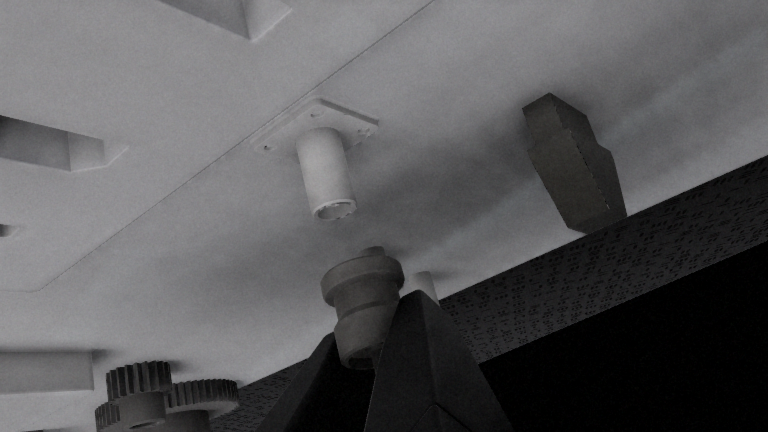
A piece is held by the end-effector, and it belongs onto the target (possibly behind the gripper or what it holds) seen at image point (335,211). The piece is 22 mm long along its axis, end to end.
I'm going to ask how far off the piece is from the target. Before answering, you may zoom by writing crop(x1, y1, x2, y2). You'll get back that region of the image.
crop(270, 170, 490, 390)
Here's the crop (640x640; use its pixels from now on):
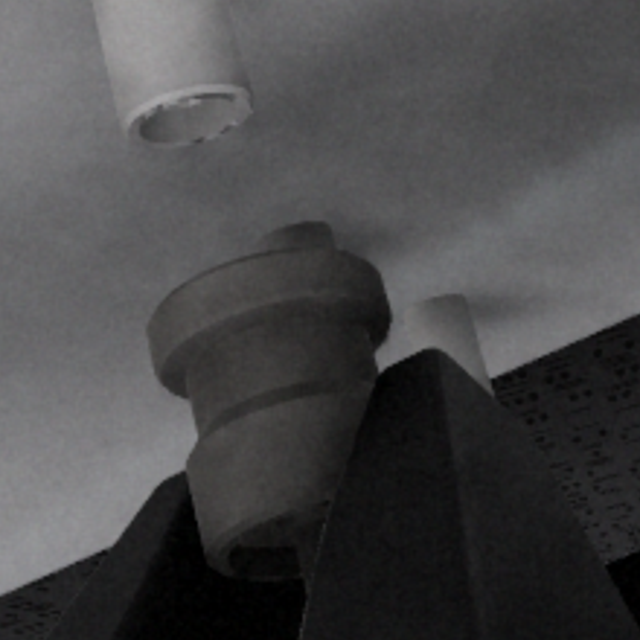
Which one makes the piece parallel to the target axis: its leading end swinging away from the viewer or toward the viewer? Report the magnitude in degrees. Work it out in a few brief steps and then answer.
If it were straight, the piece would be seen about 73° from end-on
It's seen about 65° from end-on
Its tail end leans 73 - 65 = 8° toward the viewer, so its leading end points away from the viewer
So: toward, 8 degrees
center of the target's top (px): [189, 121]
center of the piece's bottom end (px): [263, 302]
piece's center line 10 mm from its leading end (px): [301, 455]
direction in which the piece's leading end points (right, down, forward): [-0.24, -0.84, 0.48]
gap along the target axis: 11.4 mm
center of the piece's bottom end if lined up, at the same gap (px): [231, 295]
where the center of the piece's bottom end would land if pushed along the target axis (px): [221, 131]
